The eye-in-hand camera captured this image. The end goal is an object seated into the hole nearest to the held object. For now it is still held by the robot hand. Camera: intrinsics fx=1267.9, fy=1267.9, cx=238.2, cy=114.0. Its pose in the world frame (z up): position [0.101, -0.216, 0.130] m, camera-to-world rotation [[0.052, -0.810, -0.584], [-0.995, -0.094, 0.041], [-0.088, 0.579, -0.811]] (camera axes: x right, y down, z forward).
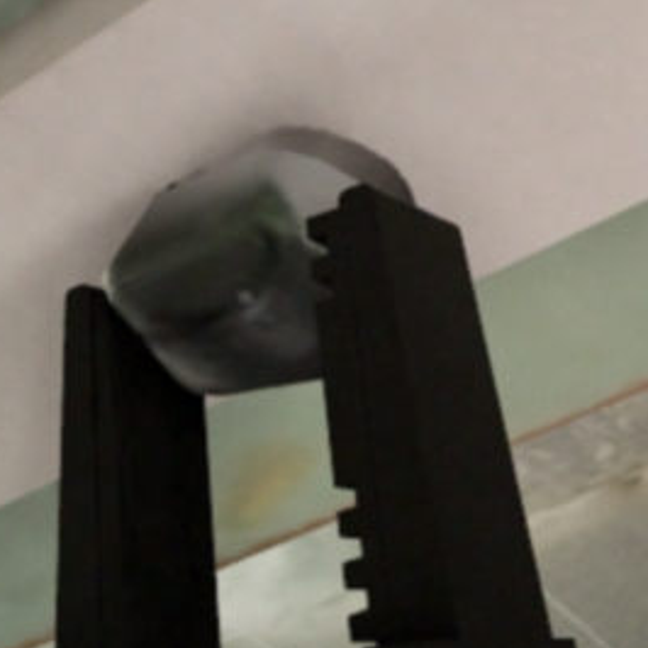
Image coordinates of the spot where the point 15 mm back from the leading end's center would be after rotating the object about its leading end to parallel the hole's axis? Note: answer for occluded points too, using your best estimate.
(277, 334)
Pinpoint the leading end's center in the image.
(285, 233)
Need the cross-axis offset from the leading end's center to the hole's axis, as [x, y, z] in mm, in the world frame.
[-3.6, -0.1, 0.0]
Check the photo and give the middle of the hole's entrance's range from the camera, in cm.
14.3 cm
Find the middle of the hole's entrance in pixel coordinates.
(287, 220)
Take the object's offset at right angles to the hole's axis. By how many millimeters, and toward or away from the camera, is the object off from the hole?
4 mm toward the camera.
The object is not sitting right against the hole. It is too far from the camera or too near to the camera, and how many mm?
Too near to the camera, by 4 mm.
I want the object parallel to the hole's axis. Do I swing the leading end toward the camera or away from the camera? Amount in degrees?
0°
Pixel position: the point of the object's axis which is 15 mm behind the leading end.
(242, 327)
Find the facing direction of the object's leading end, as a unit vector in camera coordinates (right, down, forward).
[0.31, -0.54, 0.78]
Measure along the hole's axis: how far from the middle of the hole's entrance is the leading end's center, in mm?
6 mm
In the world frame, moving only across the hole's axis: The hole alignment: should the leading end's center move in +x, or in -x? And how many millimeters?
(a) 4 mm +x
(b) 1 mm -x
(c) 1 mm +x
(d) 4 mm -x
d
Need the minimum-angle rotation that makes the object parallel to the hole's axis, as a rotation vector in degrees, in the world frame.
[13, 0, 0]
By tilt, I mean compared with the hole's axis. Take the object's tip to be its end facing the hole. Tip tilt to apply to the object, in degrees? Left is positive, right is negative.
+13°
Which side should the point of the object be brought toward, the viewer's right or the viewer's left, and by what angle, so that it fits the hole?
The viewer's left, 13°
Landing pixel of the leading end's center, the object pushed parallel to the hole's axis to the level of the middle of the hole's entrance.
(289, 195)
